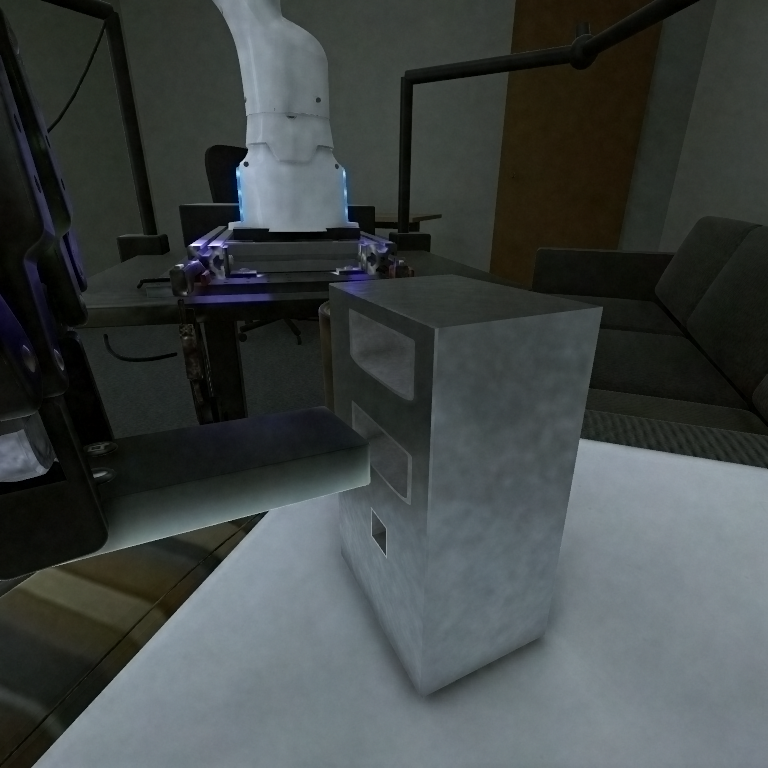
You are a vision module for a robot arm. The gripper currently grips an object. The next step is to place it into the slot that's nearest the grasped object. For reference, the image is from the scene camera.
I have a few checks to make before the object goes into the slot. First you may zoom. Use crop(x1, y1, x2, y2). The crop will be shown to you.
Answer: crop(30, 200, 490, 660)
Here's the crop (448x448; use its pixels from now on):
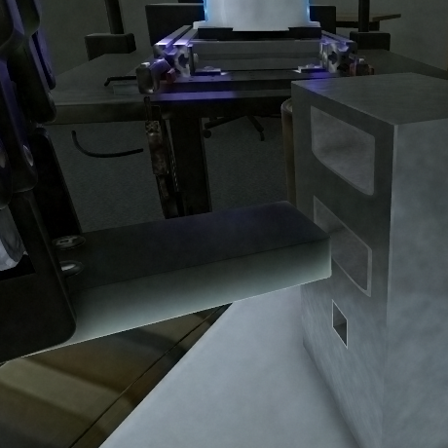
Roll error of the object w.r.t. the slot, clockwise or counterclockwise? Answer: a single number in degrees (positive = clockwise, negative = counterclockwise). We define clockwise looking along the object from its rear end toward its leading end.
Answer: -4
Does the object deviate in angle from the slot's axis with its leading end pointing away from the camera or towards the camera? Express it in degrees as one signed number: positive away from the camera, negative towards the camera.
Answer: +3
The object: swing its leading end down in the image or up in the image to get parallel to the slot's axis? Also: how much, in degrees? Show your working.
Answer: Leading end at [308, 236]
50 mm back along its center line: [149, 269]
If it were straight, that would be at [150, 272]
The difference has a component of 3.3 px up in the image
At about 3.44 px/mm, that's 3.3 / 3.44 = 1.0 mm
Its rear end leans asin(1.0 / 50) = 1° that way, so its leading end points down in the image
=> 1 deg up
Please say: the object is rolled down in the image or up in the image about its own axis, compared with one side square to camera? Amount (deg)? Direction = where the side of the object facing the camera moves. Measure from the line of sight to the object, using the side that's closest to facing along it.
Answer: 26 deg down
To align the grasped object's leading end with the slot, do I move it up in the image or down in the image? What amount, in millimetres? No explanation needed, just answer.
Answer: 4.5 mm down
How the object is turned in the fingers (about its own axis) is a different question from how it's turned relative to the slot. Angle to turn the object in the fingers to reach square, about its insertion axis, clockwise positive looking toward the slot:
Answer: +6°
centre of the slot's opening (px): [339, 243]
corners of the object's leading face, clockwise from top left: [287, 199], [333, 237], [333, 281], [288, 236]
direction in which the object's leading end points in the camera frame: [0.88, -0.13, 0.45]
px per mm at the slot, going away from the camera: 1.1
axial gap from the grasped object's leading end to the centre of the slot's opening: 9.2 mm
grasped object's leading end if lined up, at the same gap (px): [314, 249]
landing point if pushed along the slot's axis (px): [332, 230]
